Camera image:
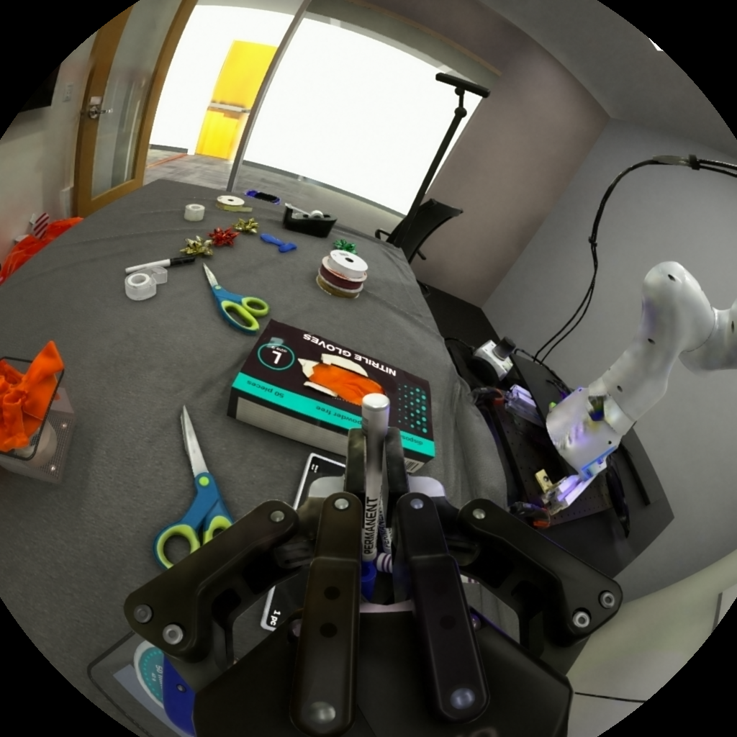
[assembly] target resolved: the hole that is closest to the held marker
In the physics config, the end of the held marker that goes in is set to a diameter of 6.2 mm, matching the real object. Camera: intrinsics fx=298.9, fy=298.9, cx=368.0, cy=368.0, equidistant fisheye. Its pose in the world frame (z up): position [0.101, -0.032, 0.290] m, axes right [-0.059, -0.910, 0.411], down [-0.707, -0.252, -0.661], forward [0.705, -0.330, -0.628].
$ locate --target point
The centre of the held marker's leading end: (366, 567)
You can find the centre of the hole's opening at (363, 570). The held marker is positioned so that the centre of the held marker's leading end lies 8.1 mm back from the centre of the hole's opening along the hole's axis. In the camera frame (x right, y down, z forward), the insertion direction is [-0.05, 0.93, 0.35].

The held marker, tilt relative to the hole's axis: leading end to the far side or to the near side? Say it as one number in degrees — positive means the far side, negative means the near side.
6

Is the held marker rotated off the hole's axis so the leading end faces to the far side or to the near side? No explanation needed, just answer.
far side

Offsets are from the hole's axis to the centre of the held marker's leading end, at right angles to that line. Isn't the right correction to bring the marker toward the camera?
No

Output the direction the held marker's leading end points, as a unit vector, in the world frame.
[-0.32, -0.34, -0.88]

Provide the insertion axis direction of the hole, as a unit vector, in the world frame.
[-0.41, -0.31, -0.86]

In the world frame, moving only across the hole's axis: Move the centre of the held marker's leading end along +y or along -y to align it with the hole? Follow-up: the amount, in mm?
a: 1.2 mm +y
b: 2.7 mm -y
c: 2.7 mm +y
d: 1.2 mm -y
a

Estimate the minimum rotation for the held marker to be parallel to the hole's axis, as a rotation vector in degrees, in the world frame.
[1, 5, -2]

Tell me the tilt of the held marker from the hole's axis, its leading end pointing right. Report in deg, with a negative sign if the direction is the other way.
1

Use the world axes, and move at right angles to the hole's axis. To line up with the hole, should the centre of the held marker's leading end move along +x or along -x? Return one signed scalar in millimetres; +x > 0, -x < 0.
2.1
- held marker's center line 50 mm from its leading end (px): (368, 532)
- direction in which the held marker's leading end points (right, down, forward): [-0.03, 0.89, 0.45]
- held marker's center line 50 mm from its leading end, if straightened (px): (369, 525)
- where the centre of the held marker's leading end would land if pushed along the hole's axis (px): (365, 573)
